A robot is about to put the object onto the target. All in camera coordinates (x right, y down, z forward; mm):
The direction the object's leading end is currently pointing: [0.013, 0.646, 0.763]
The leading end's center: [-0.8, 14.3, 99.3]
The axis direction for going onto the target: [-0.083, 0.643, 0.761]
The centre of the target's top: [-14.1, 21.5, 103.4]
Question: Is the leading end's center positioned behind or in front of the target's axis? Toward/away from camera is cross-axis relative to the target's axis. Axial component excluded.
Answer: Behind

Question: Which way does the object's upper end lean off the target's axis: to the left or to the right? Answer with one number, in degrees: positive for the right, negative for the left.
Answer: -5.5

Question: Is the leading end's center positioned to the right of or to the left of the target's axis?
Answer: Right
